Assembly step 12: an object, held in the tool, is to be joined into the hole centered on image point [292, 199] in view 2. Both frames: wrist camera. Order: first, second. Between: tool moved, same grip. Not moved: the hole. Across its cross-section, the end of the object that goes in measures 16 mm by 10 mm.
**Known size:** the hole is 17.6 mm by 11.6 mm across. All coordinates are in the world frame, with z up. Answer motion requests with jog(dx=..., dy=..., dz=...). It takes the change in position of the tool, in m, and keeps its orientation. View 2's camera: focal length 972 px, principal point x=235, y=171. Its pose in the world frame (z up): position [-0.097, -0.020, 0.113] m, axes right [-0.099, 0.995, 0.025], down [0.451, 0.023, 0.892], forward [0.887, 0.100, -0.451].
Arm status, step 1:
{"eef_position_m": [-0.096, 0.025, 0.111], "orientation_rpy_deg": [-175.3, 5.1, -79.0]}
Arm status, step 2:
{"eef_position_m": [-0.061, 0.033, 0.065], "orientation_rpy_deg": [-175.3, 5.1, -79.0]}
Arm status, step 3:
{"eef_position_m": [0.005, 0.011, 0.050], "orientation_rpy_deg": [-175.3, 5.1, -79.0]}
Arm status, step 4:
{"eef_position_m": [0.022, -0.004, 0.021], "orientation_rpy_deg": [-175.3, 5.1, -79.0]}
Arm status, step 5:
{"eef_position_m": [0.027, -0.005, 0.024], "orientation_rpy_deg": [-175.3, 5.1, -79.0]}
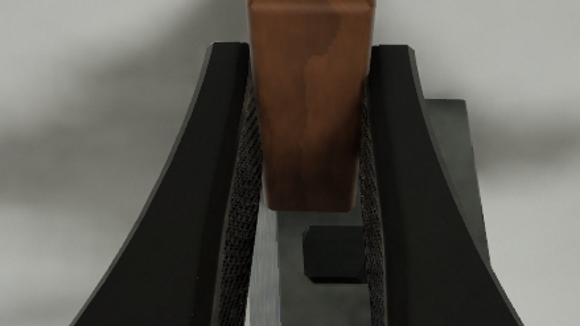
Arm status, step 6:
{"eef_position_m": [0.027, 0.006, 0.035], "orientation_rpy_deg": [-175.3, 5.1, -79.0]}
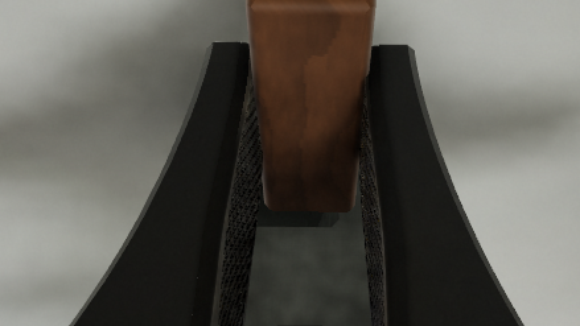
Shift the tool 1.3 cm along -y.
jog(dx=0.000, dy=-0.013, dz=0.000)

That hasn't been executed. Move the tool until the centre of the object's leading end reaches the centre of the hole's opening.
jog(dx=0.011, dy=-0.001, dz=-0.003)

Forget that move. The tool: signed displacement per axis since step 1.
[0.123, -0.019, -0.076]

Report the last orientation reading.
[-175.3, 5.1, -79.0]

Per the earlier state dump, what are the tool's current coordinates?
[0.027, 0.006, 0.035]
